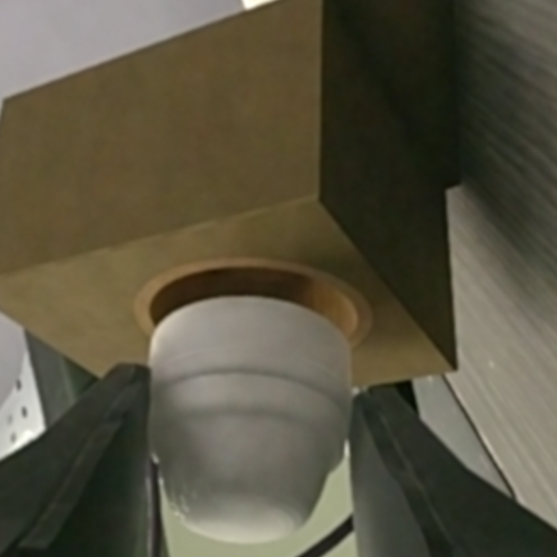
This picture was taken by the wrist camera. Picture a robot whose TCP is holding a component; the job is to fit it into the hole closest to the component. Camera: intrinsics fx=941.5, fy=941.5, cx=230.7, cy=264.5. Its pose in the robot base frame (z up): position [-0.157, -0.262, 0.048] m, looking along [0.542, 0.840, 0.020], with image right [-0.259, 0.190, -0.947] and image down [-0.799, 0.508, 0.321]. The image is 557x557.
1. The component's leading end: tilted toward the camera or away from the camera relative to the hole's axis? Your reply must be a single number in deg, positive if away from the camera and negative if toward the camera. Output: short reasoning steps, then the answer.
If it were straight, the component would be seen about 65° from end-on
It's seen about 58° from end-on
Its rear end leans 65 - 58 = 7° toward the camera, so its leading end points away from the camera
Final answer: 7
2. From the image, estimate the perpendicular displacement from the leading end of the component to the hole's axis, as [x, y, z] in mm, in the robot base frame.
[0.2, 3.4, 0.7]
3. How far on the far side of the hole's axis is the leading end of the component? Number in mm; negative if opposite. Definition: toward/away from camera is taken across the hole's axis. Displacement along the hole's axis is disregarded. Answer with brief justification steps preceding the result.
Leading end at [250, 352], hole at [252, 319]
Gap along the axis ≈ 8.3 mm
Pushed straight in, it lands at [252, 309]
Its miss has a component of 9.2 px toward the camera
Scale that way ≈ 2.63 px/mm
Offset = 9.2 / 2.63 = 3.5 mm
Final answer: -3.5
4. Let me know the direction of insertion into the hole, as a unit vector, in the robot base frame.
[0.95, 0.00, -0.32]
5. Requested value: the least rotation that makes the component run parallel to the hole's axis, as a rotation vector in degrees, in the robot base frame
[-2, 1, -6]
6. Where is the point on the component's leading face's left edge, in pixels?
[151, 346]
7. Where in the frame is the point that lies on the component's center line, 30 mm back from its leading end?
[240, 522]
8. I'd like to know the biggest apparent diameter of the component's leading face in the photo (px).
199 px
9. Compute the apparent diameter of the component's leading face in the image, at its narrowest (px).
106 px
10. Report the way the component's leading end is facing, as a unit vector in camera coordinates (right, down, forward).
[0.07, -0.79, 0.60]
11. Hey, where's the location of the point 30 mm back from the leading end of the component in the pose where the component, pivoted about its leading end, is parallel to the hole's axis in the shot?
[241, 530]
